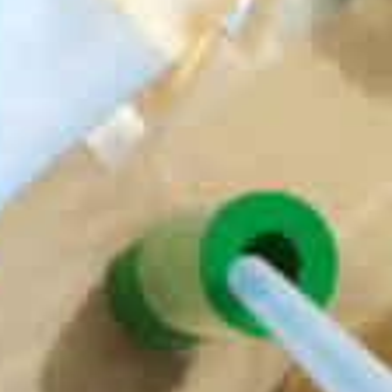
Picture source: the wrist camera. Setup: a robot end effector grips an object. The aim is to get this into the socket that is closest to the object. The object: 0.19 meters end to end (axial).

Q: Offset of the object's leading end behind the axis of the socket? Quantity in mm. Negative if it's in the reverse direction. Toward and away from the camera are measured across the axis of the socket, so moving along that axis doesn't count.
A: -5.7

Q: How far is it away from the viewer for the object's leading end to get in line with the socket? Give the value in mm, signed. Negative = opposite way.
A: 5.7

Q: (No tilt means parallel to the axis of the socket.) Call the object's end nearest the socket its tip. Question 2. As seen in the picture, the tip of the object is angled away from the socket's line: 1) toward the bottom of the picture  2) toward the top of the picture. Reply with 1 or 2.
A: 2

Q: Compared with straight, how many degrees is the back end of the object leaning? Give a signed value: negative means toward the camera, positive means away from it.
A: -10°

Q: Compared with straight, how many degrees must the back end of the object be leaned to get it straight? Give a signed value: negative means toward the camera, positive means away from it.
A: +10°

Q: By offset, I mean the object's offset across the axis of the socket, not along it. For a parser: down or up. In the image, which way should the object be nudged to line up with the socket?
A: up

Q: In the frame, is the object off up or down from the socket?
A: down
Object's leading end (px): [249, 277]
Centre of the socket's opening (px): [270, 263]
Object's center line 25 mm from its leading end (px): [272, 300]
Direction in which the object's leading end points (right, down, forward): [-0.17, -0.02, 0.98]
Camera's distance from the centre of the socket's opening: 29.8 cm
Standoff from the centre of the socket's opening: 4.8 mm
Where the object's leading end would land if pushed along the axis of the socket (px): [240, 278]
